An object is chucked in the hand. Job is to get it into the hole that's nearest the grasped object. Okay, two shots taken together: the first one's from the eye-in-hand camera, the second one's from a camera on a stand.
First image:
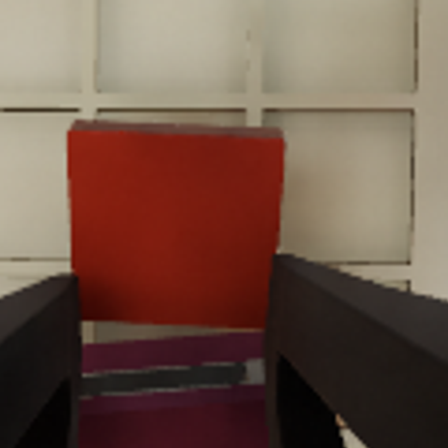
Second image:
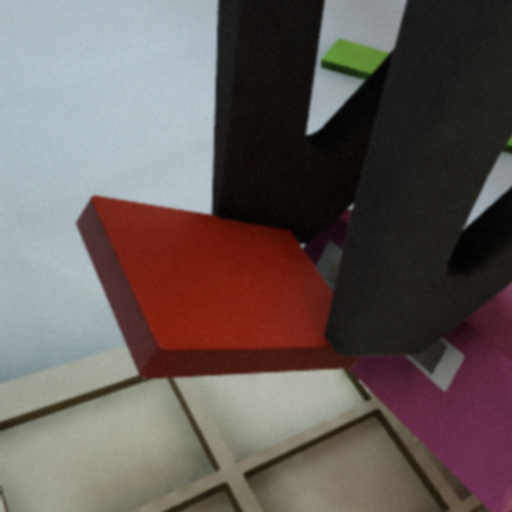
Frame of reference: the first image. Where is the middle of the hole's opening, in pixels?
(150, 380)
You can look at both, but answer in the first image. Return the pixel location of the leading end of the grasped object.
(173, 318)
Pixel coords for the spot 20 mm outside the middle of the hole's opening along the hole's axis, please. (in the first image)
(141, 243)
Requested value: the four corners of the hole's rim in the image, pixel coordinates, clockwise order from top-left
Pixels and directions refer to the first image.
(53, 378), (244, 363), (249, 382), (52, 398)
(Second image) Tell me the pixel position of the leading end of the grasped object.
(319, 293)
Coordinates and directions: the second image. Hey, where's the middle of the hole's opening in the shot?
(383, 310)
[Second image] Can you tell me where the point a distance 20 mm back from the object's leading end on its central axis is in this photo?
(163, 282)
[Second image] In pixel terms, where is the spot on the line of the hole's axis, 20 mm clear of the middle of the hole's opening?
(260, 308)
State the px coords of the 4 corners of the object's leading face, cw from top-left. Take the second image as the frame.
(288, 227), (370, 346), (354, 368), (275, 247)
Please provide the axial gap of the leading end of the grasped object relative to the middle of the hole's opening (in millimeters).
9 mm
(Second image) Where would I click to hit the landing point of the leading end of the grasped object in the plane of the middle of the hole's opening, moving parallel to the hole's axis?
(370, 295)
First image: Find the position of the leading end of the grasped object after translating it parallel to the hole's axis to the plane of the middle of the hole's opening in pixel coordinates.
(176, 380)
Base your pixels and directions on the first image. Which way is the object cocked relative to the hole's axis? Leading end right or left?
left
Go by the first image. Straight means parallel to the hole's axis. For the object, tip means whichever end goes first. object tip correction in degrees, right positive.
3
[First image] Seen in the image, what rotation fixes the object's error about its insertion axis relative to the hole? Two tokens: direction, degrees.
anticlockwise 9
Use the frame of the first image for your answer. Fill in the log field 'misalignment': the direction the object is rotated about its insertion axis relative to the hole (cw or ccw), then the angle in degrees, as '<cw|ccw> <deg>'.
cw 9
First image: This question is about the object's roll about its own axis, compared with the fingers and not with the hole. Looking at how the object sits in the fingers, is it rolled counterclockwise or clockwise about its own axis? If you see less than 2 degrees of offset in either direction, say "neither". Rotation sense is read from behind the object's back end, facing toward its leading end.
clockwise
